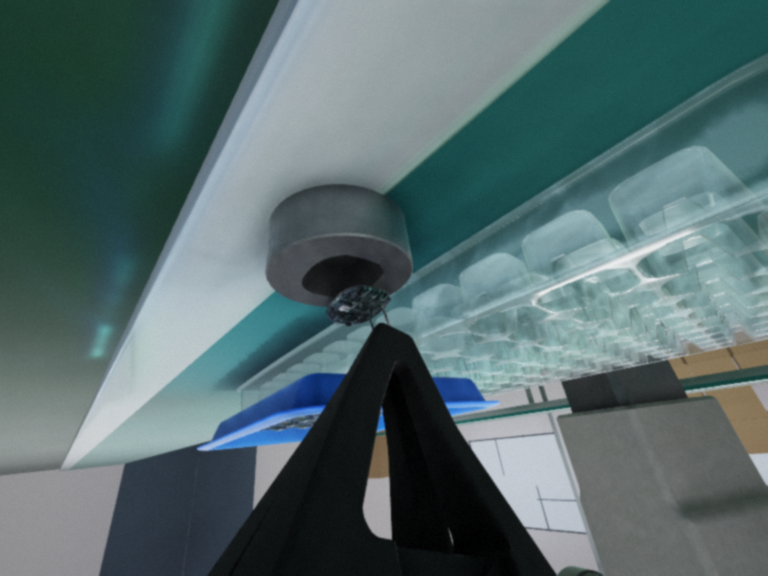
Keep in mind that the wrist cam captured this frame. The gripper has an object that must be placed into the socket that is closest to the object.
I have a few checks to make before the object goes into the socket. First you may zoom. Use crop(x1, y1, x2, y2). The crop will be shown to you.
crop(280, 230, 470, 420)
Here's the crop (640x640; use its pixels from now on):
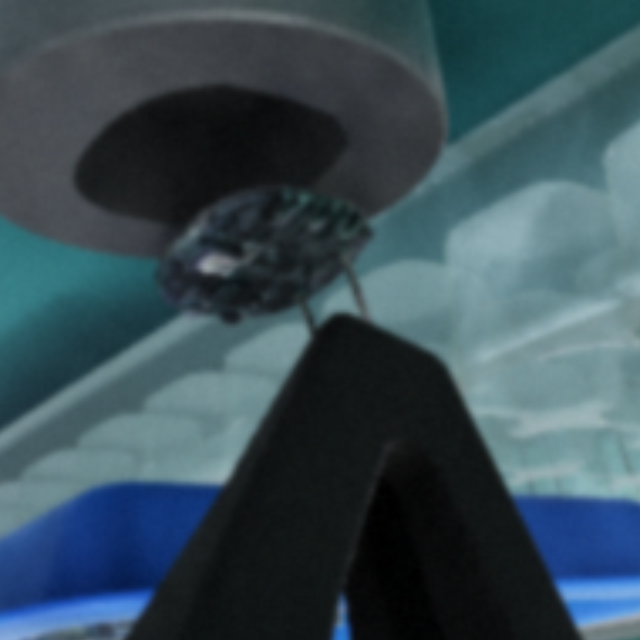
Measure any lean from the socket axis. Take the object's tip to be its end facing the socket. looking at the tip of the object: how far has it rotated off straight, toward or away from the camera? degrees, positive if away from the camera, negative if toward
+8°
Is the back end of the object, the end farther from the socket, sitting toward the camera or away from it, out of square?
Toward the camera
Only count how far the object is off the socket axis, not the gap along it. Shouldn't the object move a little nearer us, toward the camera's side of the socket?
Yes
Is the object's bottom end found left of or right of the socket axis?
Right
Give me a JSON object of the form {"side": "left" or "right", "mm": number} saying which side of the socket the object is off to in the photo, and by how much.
{"side": "right", "mm": 4.6}
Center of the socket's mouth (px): (208, 163)
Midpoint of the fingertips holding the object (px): (365, 370)
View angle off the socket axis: 61°
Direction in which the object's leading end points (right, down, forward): [-0.20, -0.80, 0.56]
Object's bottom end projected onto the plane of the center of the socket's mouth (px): (260, 236)
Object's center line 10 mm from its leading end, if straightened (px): (268, 340)
